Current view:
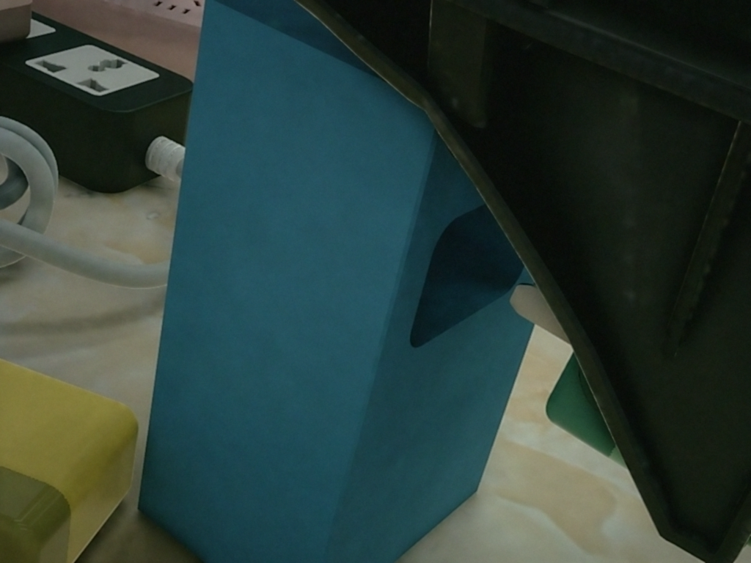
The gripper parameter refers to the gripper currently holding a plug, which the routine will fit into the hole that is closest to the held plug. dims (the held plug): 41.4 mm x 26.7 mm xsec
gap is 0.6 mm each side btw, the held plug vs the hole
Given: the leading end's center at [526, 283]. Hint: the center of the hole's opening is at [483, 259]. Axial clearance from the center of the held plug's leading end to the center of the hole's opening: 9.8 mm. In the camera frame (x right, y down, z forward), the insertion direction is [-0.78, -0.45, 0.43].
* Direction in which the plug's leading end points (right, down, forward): [-0.81, -0.50, 0.30]

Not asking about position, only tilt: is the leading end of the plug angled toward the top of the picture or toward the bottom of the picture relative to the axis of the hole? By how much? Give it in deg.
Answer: Up, 2°

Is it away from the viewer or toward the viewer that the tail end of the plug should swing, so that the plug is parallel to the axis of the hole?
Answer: Toward

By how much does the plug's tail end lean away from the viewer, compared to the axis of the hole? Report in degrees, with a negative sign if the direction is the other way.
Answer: 8

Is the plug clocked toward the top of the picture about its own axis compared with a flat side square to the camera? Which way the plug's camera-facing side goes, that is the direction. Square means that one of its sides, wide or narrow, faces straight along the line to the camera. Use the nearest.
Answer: No

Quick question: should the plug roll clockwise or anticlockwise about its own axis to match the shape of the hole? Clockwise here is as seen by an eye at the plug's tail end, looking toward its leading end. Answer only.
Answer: Anticlockwise

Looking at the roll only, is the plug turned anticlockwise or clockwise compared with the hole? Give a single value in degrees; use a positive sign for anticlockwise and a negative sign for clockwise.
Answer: -7
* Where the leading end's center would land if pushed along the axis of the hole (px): [483, 259]
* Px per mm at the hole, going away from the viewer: 1.9
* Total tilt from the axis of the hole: 8°
